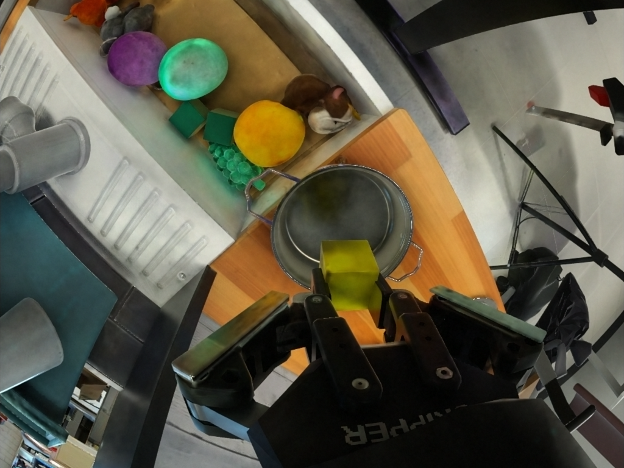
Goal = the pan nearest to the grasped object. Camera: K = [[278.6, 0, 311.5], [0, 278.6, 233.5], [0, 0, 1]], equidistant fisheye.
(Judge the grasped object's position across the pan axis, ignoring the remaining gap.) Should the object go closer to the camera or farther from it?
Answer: Closer
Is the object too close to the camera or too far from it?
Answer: Too far
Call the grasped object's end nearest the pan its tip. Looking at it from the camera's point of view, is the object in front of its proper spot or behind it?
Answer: behind
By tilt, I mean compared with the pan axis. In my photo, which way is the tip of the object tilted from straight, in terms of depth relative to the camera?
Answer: Toward the camera
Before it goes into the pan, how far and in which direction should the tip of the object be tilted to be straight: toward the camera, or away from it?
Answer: 7° away from the camera
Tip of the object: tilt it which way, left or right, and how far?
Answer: 2° to the left
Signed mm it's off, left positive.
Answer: 7 mm
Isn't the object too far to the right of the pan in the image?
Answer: No
